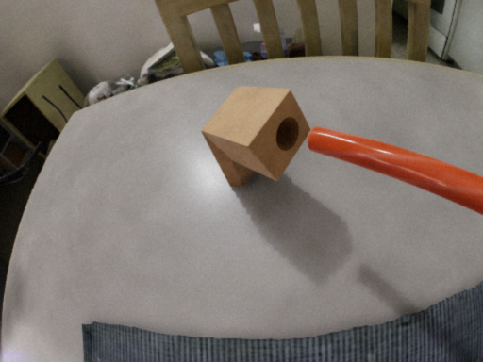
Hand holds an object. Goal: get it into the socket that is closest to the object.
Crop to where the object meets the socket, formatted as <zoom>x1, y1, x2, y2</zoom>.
<zoom>240, 60, 400, 220</zoom>
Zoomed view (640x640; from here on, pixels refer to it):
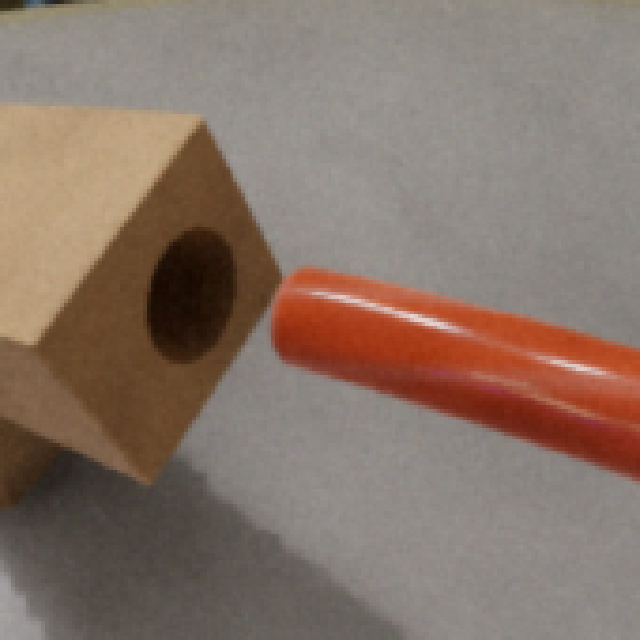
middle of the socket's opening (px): (194, 296)
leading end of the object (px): (297, 315)
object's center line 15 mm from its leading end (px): (455, 358)
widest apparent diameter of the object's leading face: 101 px
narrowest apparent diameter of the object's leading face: 54 px
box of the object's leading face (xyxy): [267, 265, 324, 364]
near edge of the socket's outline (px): (149, 285)
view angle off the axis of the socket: 52 degrees
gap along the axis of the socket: 12.9 mm
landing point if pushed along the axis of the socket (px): (183, 284)
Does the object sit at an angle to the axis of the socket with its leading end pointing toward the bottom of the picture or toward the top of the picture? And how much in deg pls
down, 1 degree
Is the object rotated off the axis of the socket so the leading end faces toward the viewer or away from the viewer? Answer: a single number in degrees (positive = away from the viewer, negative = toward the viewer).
2
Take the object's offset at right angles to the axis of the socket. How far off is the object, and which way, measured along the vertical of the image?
0.8 mm toward the top
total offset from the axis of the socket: 2.2 mm
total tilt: 2 degrees
